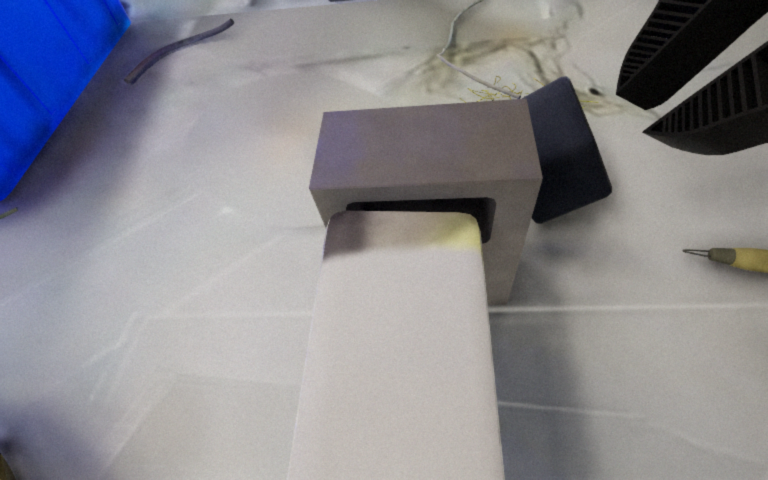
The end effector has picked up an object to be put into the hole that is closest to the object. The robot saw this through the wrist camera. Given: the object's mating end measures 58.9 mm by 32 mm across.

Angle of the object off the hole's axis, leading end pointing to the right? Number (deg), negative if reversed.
0
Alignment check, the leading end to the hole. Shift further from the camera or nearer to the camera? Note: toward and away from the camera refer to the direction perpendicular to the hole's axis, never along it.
further
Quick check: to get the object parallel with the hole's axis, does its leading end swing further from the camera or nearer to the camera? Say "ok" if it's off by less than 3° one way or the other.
ok
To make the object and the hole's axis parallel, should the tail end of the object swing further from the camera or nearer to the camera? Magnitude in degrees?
1° further
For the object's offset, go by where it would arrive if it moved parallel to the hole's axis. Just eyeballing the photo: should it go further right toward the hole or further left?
It should go further right.
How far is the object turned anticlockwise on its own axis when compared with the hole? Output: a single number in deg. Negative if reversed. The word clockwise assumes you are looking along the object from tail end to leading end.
-6
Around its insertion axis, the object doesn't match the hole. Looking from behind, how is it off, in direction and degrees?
Clockwise by 6°
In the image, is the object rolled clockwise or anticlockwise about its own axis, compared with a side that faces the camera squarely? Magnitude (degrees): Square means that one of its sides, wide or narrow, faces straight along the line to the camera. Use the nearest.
0°
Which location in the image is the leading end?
x=402, y=230
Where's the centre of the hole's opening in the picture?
x=420, y=224
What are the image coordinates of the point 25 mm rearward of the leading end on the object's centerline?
x=401, y=284
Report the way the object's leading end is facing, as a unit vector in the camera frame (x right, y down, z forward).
[0.04, -0.83, 0.55]
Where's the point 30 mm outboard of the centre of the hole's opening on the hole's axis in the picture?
x=420, y=287
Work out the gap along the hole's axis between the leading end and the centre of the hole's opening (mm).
5.5
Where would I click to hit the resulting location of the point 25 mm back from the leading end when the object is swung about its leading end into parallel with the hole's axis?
x=401, y=284
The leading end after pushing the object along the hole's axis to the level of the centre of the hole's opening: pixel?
x=403, y=219
